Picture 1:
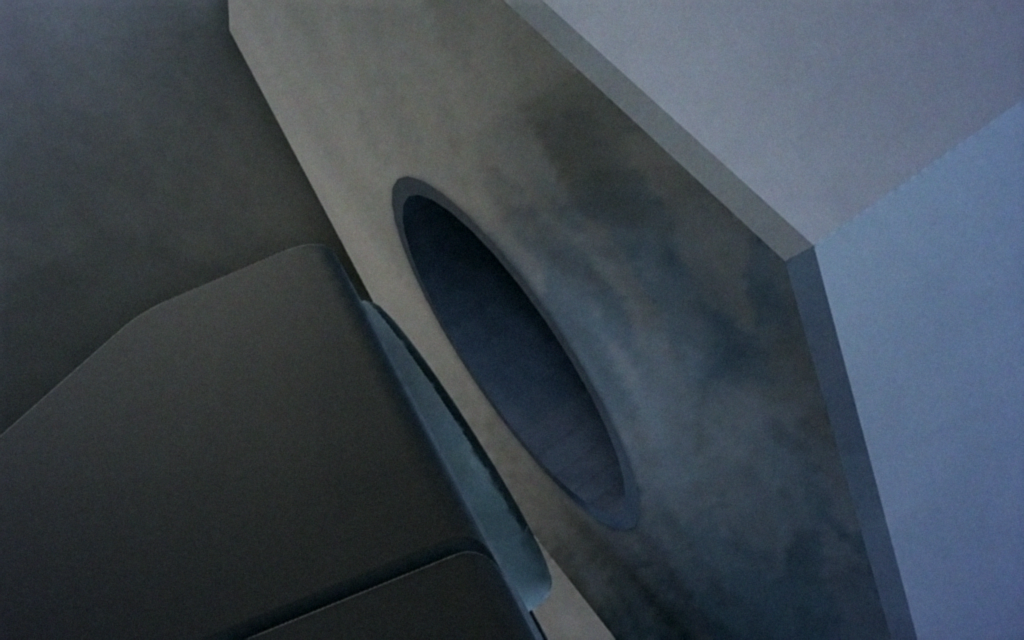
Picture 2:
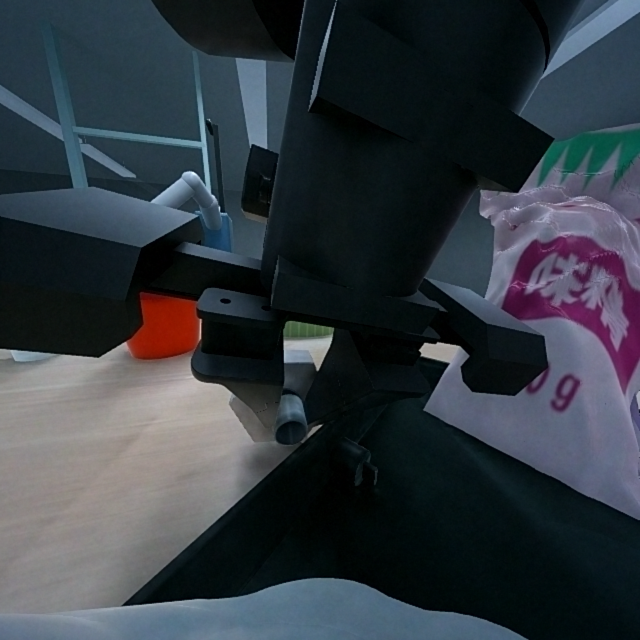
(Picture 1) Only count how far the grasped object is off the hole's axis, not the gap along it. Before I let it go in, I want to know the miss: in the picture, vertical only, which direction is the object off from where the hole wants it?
Down

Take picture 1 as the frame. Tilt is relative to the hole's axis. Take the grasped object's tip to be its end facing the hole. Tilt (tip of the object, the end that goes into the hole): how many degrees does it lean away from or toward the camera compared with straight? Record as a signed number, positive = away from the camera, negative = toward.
-4°

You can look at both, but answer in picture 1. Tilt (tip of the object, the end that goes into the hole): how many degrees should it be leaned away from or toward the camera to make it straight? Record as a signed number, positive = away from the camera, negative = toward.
4°

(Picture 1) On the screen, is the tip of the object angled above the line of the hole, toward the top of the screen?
No
